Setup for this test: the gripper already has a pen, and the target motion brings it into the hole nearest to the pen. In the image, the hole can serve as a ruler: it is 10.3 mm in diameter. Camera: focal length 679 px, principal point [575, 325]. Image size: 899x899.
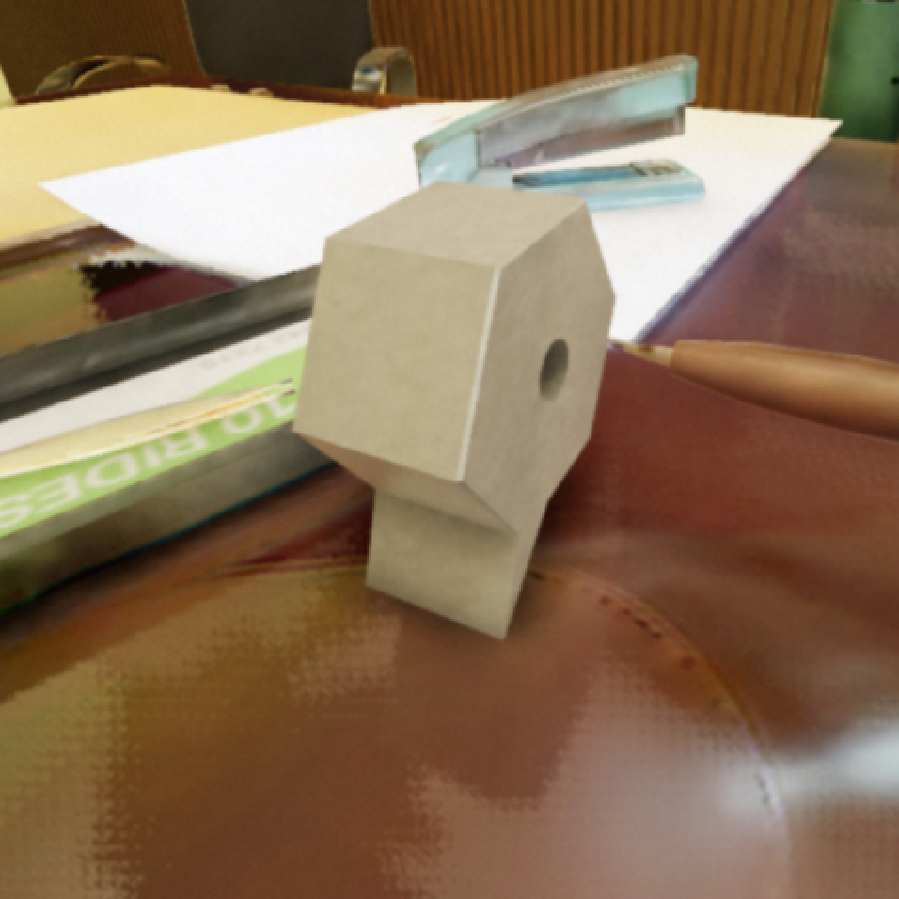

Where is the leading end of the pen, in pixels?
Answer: [623, 347]
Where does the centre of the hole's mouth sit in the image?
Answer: [554, 371]
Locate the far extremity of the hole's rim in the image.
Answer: [566, 372]
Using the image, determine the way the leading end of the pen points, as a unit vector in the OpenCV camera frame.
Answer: [-0.91, -0.18, 0.38]
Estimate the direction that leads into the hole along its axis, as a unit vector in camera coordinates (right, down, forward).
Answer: [-0.91, -0.18, 0.37]
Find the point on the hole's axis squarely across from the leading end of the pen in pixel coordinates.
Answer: [603, 382]
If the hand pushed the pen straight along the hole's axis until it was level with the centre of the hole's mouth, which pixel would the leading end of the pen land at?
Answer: [576, 337]
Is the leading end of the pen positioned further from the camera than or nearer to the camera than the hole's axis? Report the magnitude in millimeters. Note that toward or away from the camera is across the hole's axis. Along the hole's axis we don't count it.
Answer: 6.2 mm further
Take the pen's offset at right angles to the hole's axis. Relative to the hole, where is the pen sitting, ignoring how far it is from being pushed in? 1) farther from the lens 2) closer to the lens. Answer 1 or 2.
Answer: 1
